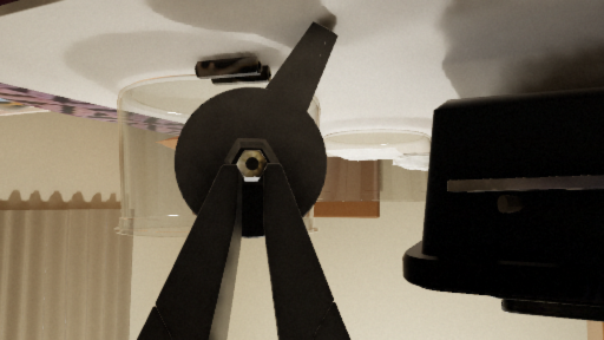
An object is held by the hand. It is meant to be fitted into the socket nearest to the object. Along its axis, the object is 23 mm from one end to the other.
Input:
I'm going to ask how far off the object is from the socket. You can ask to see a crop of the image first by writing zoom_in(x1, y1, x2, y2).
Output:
zoom_in(200, 110, 320, 230)
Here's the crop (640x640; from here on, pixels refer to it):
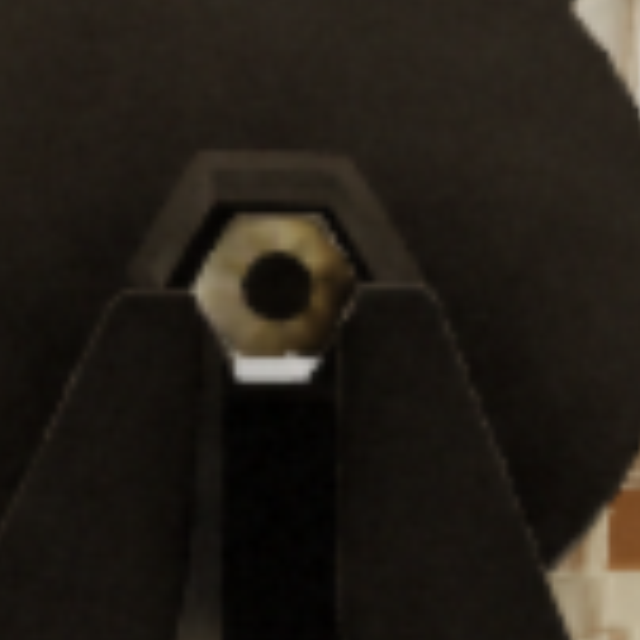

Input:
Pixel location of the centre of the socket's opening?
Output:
(276, 274)

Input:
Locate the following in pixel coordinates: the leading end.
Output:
(271, 321)

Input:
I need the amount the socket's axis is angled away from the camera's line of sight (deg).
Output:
5°

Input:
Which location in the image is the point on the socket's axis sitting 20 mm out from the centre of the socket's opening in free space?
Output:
(282, 231)

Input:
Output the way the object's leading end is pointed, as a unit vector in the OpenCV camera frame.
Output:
[-0.12, 0.06, 0.99]

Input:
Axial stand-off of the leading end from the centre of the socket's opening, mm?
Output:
Can't tell exactly when looking along the axis: probably 0 to 12 mm. A look from the side would help.

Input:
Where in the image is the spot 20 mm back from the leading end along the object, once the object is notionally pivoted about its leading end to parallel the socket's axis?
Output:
(275, 285)

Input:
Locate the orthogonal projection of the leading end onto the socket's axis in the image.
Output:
(277, 267)

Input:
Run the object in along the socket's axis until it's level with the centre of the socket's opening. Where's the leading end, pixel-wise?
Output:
(270, 327)

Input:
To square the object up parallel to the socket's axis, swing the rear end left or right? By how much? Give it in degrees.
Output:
0°

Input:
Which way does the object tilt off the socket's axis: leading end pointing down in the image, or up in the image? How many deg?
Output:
up, 1°

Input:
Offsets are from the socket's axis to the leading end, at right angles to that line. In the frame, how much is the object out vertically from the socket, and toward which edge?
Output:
2.6 mm, toward the bottom edge

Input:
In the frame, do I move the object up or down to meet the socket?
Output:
up

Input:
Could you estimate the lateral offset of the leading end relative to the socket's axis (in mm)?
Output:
2.6 mm
